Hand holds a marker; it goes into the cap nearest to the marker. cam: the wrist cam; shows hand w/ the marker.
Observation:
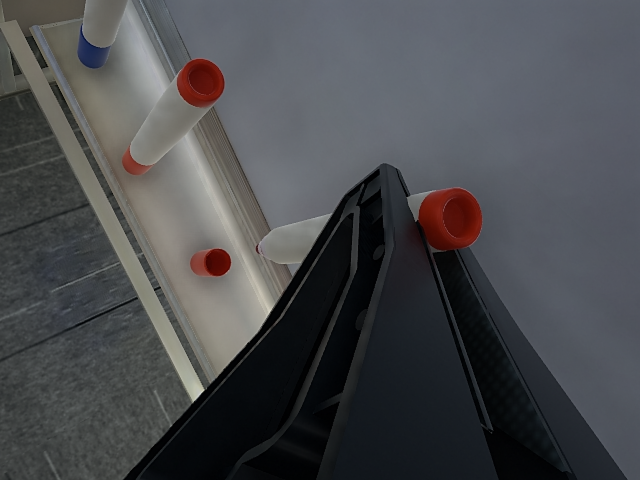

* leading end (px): (257, 249)
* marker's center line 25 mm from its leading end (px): (288, 244)
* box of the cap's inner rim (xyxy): [206, 250, 229, 274]
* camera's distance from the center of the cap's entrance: 19.7 cm
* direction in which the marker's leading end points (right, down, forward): [-0.45, 0.07, 0.89]
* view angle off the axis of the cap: 16°
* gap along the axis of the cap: 30.3 mm
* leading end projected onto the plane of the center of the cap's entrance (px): (230, 252)
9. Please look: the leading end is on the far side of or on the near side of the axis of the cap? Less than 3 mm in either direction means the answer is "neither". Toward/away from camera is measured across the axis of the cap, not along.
far side
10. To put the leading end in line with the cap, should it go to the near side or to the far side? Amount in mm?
5.1 mm to the near side
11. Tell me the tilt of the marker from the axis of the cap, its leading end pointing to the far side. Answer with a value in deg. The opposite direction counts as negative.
0
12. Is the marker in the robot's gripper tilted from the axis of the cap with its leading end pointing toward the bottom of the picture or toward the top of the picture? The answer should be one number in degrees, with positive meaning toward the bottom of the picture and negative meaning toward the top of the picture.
1
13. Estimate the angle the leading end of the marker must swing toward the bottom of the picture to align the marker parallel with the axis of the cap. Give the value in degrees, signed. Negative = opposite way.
-1
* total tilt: 1°
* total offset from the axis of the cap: 6.2 mm
